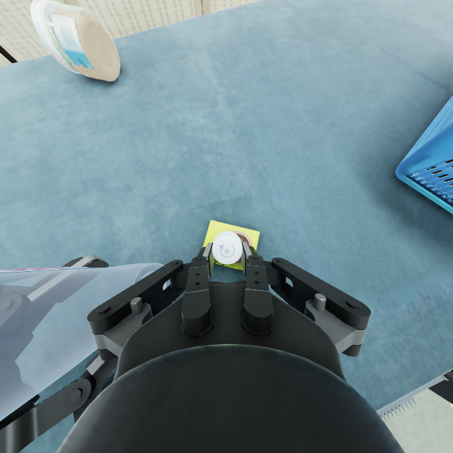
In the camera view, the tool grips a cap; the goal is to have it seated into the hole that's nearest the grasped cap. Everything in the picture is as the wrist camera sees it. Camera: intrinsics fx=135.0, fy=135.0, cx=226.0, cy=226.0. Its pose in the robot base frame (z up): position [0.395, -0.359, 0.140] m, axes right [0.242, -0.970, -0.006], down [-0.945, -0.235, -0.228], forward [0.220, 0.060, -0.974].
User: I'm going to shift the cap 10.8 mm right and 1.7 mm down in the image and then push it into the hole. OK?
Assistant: No. Tilt the cap's top 26° up in the image, pivoting on its leading end. Then make that move, and slide it straight in.
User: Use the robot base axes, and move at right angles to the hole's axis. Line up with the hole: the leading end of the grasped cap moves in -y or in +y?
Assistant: -y
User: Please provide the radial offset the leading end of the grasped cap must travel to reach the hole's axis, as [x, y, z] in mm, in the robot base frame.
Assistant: [1.0, -10.9, 0.0]
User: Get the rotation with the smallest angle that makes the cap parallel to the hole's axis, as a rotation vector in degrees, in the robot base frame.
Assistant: [-6, 25, 0]
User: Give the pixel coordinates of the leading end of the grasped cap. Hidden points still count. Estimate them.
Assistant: [227, 244]
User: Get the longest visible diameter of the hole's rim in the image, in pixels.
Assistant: 27 px
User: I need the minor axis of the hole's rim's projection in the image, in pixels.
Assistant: 27 px
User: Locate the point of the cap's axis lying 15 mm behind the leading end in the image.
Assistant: [227, 249]
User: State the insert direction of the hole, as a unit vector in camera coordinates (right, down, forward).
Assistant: [0.01, 0.23, 0.97]
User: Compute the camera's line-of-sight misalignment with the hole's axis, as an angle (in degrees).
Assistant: 6°
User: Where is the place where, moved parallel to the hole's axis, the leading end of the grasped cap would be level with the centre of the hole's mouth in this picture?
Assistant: [227, 245]
